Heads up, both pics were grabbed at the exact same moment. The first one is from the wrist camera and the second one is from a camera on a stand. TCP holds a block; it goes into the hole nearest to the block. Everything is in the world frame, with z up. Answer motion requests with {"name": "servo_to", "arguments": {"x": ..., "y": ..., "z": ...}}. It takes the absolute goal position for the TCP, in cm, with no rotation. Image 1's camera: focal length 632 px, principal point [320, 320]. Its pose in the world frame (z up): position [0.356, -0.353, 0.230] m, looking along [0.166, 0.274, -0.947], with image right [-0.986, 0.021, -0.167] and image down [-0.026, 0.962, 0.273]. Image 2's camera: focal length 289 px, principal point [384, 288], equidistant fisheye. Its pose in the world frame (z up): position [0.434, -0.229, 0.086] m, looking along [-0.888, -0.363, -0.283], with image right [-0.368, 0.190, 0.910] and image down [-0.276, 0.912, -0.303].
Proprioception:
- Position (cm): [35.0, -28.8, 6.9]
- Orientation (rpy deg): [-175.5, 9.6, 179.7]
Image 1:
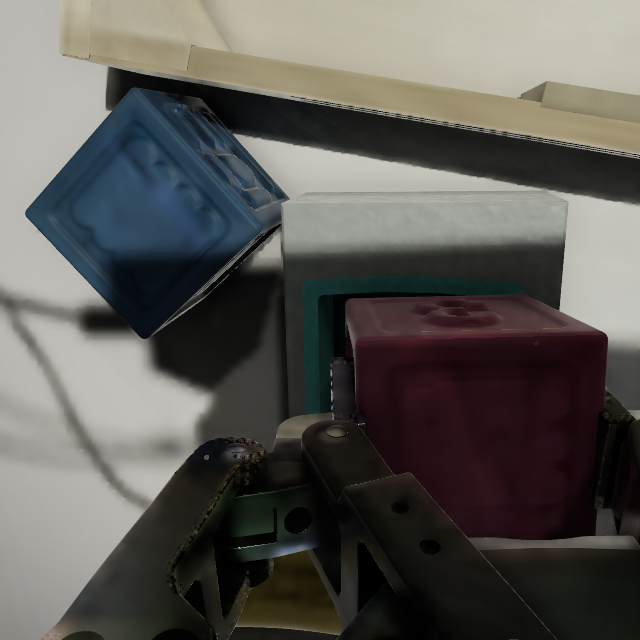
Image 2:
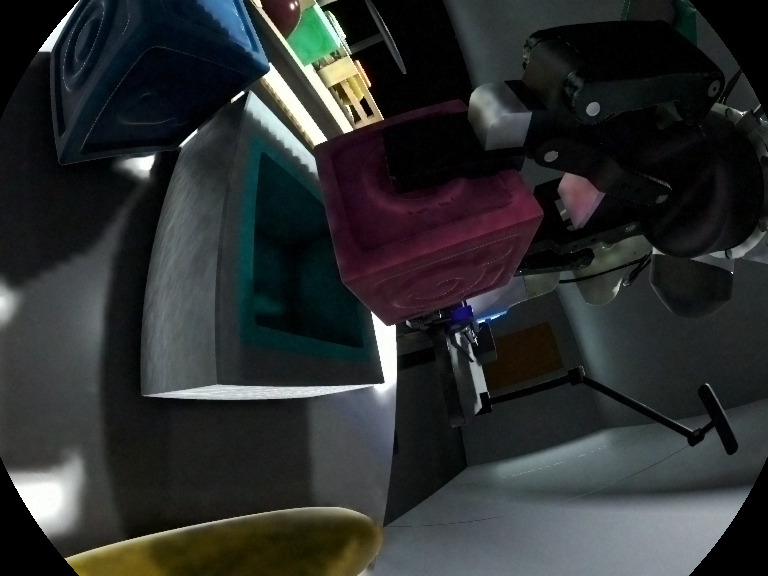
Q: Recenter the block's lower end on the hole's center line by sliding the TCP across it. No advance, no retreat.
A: {"name": "servo_to", "arguments": {"x": 35.8, "y": -28.4, "z": 6.9}}
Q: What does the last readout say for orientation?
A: [-175.5, 9.6, 179.7]
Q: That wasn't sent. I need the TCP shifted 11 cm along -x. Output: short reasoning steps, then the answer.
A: Now at [35.0, -28.8, 6.9]
Move by [-11.0, 0.0, 0.0]
x: 35.0 - 11.0 = 24.0
y: -28.8 + 0.0 = -28.8
z: 6.9 + 0.0 = 6.9
Final answer: {"name": "servo_to", "arguments": {"x": 24.0, "y": -28.8, "z": 6.9}}
